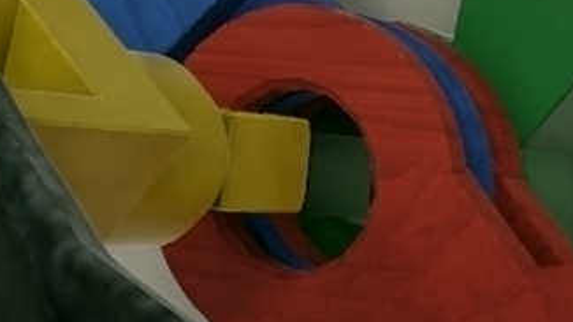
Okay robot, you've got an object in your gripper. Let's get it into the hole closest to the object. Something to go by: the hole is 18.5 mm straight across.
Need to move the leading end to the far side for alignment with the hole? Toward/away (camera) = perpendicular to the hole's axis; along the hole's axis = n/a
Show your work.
Leading end at (256,156), hole at (287,178)
Gap along the axis ≈ 3.1 mm
Pushed straight in, it lands at (272,158)
Its miss has a component of 15.4 px to the far side
Scale that way ≈ 8.47 px/mm
Offset = 15.4 / 8.47 = 1.8 mm
So: no
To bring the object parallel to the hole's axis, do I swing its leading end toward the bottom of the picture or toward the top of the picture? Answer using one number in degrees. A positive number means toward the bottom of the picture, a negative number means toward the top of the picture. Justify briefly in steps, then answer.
Leading end at (256,156)
30 mm back along its center line: (69,144)
If it were straight, that would be at (70,141)
The difference has a component of 3.6 px toward the bottom of the picture
At about 11.39 px/mm, that's 3.6 / 11.39 = 0.3 mm
Its tail end leans asin(0.3 / 30) = 1° that way, so its leading end points toward the top of the picture
So: 1
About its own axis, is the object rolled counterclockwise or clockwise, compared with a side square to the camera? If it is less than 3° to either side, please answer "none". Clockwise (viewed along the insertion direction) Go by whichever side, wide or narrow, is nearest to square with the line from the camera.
clockwise
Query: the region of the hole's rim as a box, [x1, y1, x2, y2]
[209, 83, 371, 274]
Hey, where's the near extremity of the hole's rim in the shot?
(372,184)
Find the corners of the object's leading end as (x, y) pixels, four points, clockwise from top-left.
(205,111), (318,128), (310,204), (197,183)
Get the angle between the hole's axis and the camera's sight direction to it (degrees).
32
